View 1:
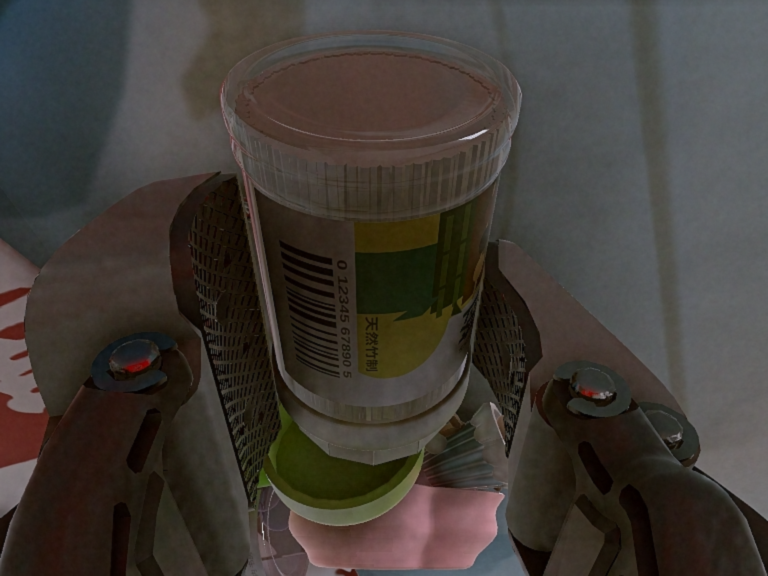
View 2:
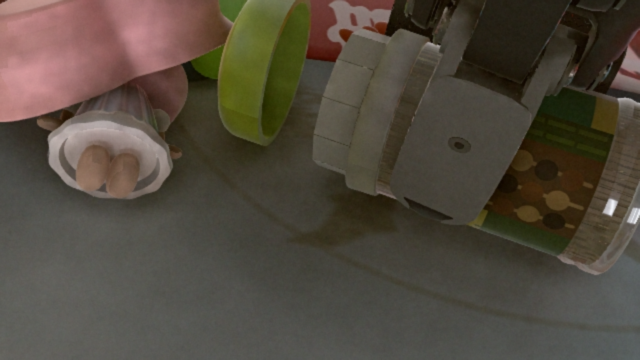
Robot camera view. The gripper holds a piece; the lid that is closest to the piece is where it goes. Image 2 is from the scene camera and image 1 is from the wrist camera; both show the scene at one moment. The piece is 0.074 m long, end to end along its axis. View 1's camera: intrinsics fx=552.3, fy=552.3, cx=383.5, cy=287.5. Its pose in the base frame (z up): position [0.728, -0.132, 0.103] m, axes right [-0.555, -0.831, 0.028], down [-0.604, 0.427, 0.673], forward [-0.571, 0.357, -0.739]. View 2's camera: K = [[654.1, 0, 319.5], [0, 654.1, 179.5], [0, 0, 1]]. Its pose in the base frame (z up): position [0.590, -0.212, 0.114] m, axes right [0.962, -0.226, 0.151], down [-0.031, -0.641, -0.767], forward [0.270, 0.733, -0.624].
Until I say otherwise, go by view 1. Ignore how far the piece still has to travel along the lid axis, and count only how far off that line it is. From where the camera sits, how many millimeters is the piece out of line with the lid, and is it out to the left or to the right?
8.8 mm, to the right

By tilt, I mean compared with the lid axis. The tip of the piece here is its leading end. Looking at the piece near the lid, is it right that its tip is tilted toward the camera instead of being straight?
No

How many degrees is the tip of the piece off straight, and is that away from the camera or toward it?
2°, away from the camera

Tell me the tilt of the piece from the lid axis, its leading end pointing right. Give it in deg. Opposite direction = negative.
-5

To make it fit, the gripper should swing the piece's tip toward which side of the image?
Right

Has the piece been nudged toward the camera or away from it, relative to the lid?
Toward it
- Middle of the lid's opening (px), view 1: (341, 428)
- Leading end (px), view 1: (371, 392)
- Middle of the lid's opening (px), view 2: (286, 71)
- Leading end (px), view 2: (339, 98)
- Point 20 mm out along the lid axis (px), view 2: (354, 91)
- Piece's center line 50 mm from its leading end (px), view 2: (528, 159)
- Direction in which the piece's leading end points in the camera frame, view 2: [-0.92, -0.33, 0.20]
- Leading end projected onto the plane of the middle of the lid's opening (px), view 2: (276, 79)
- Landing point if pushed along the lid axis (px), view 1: (377, 434)
